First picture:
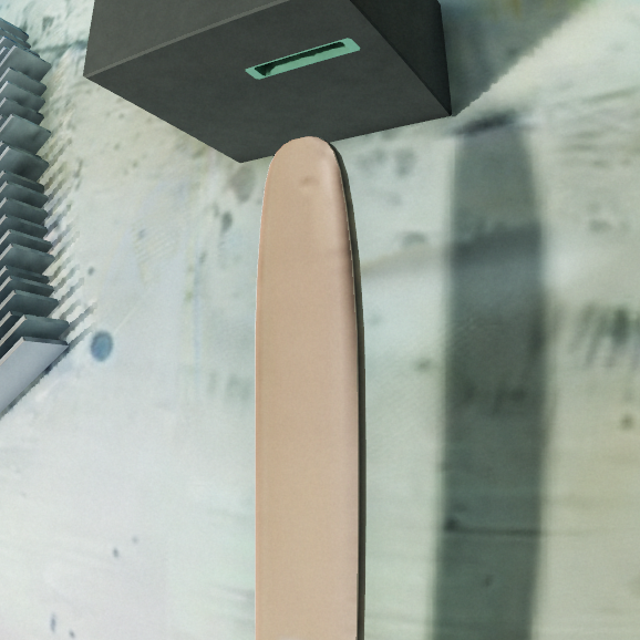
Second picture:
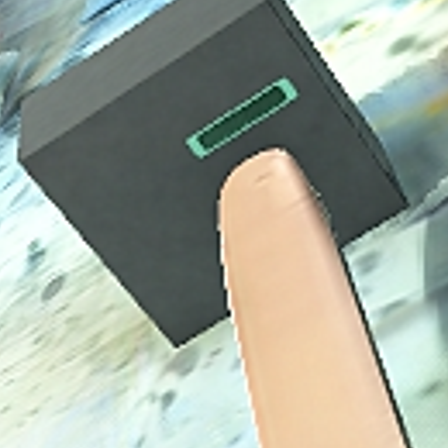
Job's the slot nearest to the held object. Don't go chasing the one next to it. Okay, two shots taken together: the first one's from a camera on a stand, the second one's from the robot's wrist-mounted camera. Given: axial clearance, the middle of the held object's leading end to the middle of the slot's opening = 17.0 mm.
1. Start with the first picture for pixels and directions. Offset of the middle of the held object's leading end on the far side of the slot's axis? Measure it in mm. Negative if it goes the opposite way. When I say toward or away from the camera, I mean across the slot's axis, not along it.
2.3
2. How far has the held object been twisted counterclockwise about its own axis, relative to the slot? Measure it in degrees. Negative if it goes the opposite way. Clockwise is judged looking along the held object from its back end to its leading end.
-2
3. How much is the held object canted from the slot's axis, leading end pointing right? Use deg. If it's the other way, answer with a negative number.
-2
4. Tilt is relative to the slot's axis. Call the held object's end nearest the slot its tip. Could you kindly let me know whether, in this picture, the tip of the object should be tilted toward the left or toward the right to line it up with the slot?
The tip should be tilted toward the right.
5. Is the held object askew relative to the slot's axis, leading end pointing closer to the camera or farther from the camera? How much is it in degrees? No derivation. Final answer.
Closer, 3 degrees
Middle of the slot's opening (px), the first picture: [301, 59]
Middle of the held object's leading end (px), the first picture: [304, 140]
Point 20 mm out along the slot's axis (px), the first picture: [301, 149]
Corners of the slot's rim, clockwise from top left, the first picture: [252, 68], [341, 41], [351, 51], [264, 76]
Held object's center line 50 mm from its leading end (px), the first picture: [309, 402]
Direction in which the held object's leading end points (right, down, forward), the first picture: [-0.01, -0.98, 0.21]
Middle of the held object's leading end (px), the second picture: [254, 164]
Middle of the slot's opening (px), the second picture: [241, 118]
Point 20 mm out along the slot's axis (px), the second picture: [252, 160]
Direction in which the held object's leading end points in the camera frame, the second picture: [-0.12, -0.51, 0.85]
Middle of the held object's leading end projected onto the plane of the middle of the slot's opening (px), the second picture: [245, 128]
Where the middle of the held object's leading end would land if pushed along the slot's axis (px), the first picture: [304, 65]
